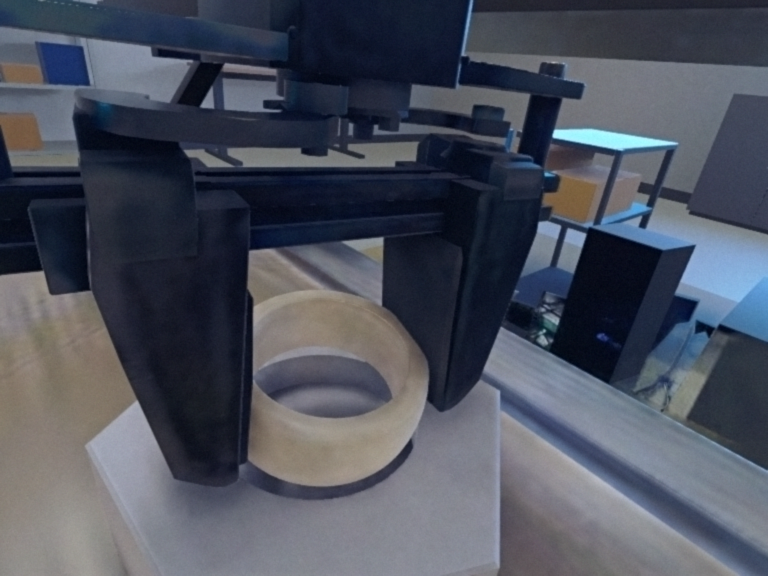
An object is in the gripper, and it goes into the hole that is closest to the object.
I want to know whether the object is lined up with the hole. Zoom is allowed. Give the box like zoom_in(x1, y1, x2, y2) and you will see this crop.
zoom_in(130, 256, 450, 576)
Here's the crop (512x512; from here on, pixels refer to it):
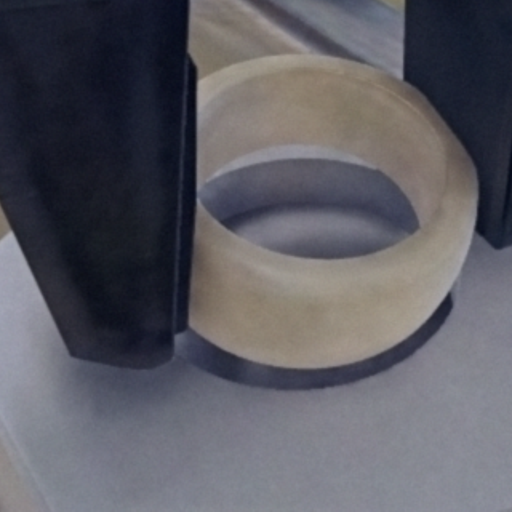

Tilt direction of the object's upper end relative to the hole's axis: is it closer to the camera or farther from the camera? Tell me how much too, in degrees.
Closer, 10 degrees

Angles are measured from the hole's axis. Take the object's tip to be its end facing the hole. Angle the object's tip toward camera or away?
toward

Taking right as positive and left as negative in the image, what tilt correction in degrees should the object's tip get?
5°

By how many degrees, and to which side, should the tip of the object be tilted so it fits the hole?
5° to the right
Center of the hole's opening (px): [305, 250]
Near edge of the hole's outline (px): [300, 390]
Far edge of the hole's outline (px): [308, 157]
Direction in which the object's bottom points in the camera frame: [-0.19, 0.79, 0.58]
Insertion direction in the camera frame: [-0.09, 0.89, 0.45]
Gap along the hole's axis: 4 mm
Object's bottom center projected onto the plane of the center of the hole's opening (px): [306, 250]
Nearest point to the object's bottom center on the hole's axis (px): [305, 229]
